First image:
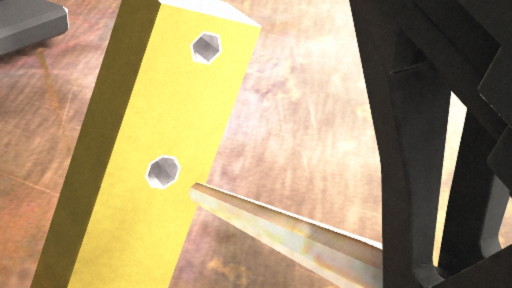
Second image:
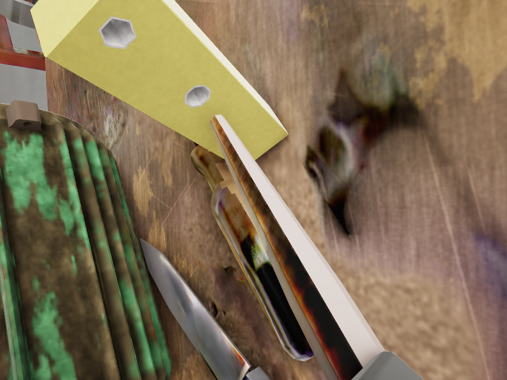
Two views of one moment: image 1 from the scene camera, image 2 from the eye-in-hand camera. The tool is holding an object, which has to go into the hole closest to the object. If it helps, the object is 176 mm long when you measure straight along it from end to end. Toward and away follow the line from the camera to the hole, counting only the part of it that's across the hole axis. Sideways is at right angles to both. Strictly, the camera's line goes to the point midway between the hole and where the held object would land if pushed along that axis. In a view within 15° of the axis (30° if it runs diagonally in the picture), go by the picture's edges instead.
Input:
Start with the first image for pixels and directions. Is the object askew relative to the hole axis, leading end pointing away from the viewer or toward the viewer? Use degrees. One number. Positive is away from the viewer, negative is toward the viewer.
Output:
4
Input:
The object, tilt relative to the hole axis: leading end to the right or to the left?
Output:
Left
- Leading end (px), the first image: [197, 192]
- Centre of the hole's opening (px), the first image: [163, 172]
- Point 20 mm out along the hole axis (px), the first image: [191, 203]
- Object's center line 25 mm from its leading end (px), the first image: [248, 215]
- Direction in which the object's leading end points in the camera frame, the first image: [-0.58, -0.20, 0.79]
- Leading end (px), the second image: [217, 121]
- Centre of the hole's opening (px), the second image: [197, 96]
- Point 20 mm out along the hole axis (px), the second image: [218, 133]
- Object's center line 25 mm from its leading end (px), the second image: [242, 166]
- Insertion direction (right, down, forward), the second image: [-0.45, -0.79, 0.41]
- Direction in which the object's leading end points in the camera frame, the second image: [-0.39, -0.69, 0.61]
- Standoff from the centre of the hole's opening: 17.2 mm
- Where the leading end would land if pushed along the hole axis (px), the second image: [198, 89]
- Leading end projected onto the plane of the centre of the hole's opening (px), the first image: [172, 165]
